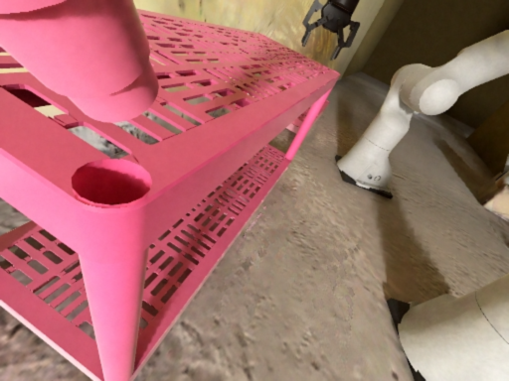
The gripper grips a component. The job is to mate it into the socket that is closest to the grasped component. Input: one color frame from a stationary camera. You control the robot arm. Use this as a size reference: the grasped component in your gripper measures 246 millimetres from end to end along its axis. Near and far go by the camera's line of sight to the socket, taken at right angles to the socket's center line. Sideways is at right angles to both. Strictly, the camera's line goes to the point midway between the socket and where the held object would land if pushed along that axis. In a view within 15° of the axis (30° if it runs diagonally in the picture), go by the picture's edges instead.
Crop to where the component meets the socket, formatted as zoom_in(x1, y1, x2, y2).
zoom_in(0, 0, 310, 310)
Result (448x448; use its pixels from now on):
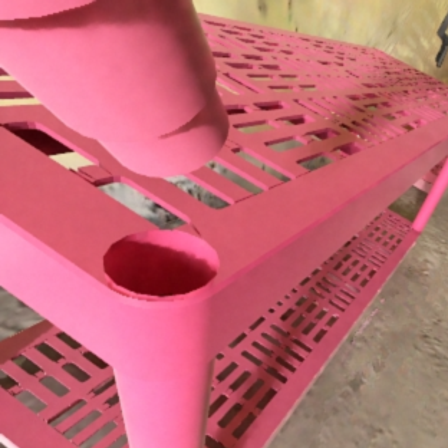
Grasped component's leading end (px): x=170, y=128
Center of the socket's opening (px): x=165, y=260
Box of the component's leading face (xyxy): [108, 84, 229, 177]
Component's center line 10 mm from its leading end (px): x=130, y=71
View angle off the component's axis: 47 deg
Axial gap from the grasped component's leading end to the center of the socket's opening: 30.8 mm
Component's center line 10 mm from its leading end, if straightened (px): x=169, y=56
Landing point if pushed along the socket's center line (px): x=171, y=271
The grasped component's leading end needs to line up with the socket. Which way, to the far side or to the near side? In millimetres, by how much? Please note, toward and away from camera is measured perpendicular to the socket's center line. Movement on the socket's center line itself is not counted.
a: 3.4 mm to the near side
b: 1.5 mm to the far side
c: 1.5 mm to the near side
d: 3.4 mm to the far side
d
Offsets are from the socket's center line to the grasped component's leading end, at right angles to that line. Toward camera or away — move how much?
3.4 mm away from the camera.
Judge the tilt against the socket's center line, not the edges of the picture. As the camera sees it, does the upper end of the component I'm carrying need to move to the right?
Yes
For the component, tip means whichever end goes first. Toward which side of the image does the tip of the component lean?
Right
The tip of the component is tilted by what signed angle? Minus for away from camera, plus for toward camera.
-25°
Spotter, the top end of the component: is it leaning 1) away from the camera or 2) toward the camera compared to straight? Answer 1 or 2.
2
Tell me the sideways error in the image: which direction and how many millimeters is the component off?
Right, 1.1 mm
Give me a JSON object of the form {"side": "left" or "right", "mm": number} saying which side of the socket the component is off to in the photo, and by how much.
{"side": "right", "mm": 1.1}
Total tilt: 35 deg
